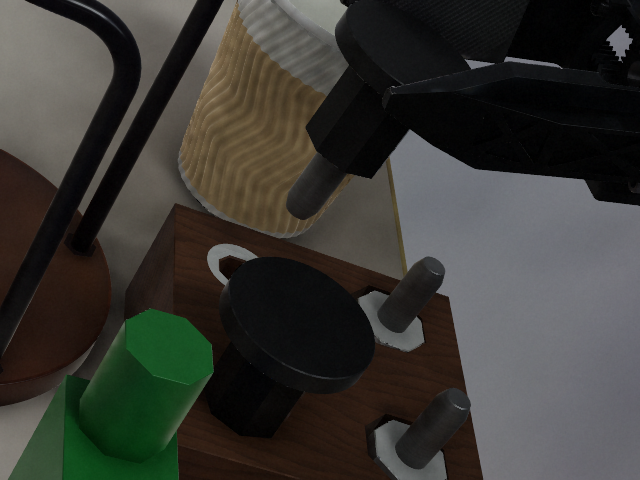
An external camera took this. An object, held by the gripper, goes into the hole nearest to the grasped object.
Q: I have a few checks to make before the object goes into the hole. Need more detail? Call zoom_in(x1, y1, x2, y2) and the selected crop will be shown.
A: zoom_in(130, 20, 450, 340)
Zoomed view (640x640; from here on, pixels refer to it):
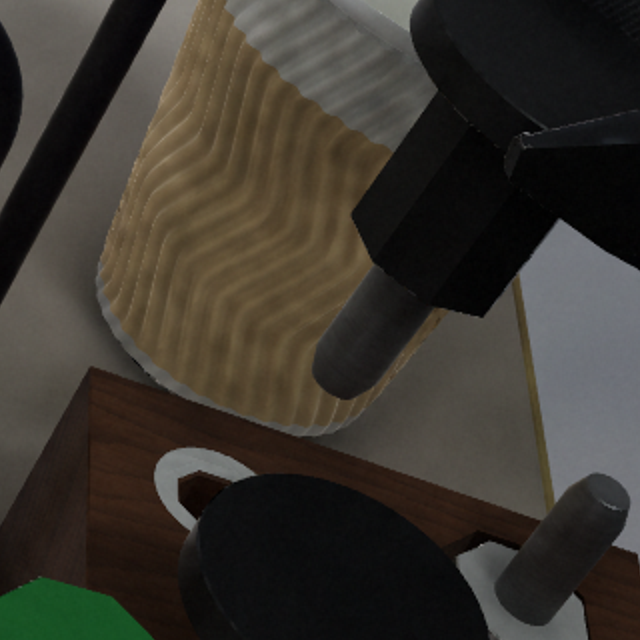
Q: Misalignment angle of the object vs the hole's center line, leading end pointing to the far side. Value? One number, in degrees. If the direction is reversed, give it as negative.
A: -3
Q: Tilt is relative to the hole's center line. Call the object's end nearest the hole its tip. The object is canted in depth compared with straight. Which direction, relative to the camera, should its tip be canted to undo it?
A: Away from the camera
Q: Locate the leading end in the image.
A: (333, 381)
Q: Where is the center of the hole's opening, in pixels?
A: (219, 498)
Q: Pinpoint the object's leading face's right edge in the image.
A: (358, 399)
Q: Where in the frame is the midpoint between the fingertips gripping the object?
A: (464, 63)
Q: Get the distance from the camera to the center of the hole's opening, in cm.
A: 41.9 cm
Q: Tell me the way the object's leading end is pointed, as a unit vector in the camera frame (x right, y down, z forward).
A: [-0.52, 0.68, 0.51]
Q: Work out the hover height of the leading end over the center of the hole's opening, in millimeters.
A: 27.3
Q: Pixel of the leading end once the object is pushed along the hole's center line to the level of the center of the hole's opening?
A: (247, 518)
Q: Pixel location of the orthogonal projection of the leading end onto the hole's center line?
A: (303, 361)
